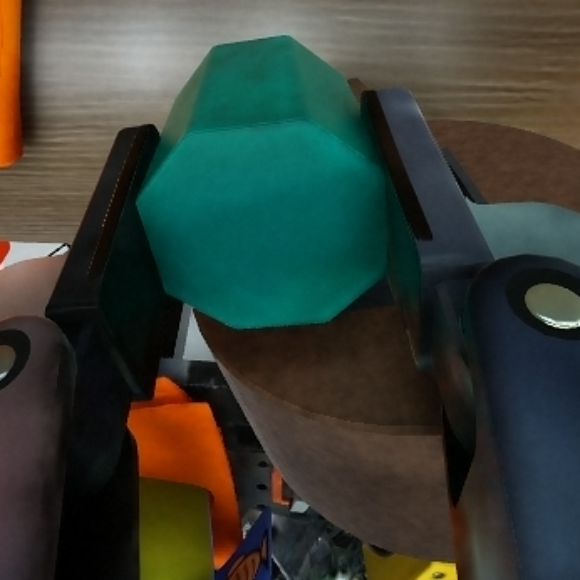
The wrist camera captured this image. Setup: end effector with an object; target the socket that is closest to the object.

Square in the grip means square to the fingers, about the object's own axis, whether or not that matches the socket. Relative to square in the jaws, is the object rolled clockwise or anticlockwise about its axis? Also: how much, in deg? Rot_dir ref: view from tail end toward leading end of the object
0.2° anticlockwise
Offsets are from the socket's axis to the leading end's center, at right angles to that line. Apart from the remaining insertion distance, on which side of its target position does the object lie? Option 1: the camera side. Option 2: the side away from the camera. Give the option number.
1
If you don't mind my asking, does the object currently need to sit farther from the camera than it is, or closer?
farther
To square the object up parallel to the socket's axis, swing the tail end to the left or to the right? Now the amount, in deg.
9.8° left
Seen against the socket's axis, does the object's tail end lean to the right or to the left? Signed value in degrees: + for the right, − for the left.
9.8
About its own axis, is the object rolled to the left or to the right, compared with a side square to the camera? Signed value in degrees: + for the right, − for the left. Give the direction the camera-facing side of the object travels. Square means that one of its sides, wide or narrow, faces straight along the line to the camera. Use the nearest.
-3.4
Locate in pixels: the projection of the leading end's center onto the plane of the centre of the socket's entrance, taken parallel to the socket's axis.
(293, 289)
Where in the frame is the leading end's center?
(276, 246)
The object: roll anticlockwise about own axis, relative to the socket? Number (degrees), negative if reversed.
0.9
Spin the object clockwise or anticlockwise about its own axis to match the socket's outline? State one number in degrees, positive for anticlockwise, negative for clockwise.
-0.9
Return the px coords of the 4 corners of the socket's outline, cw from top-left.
(293, 190), (442, 153), (522, 270), (305, 311)
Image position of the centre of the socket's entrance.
(383, 221)
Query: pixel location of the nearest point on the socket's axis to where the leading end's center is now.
(373, 177)
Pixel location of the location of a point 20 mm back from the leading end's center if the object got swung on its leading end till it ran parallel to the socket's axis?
(245, 165)
